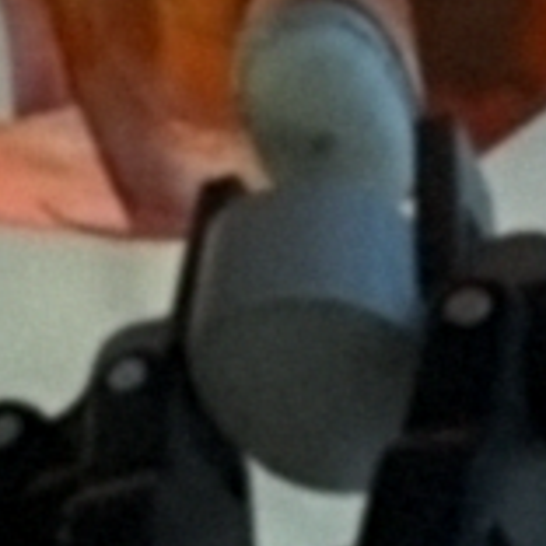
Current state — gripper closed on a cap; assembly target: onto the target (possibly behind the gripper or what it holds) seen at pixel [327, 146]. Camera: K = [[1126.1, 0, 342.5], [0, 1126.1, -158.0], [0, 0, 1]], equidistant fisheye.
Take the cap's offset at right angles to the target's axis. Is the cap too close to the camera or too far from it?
Too far
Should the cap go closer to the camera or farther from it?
Closer
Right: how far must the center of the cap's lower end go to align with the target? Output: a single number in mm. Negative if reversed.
-2.5
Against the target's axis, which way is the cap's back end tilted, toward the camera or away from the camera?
away
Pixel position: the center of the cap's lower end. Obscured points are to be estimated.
[335, 294]
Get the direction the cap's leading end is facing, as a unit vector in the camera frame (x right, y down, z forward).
[0.02, -0.40, 0.92]
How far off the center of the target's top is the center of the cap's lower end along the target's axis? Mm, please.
34.9 mm
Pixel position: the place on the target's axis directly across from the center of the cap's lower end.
[320, 241]
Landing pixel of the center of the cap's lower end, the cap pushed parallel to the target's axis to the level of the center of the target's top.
[339, 192]
